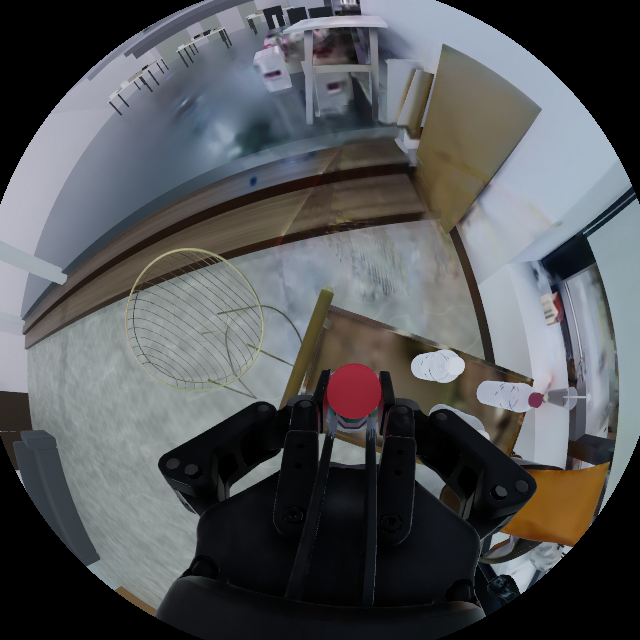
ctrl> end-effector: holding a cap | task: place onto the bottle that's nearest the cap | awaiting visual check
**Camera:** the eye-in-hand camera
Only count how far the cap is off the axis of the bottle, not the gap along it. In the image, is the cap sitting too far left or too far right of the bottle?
Right

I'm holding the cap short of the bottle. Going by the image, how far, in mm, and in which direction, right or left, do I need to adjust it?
1.2 mm, left

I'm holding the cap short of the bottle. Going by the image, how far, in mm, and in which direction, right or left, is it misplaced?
1.2 mm, right

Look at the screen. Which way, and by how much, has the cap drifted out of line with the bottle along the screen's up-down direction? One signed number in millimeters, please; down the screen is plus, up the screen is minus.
-16.0 mm

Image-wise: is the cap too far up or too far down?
Too far up

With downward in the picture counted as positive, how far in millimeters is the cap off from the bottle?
-16.0 mm
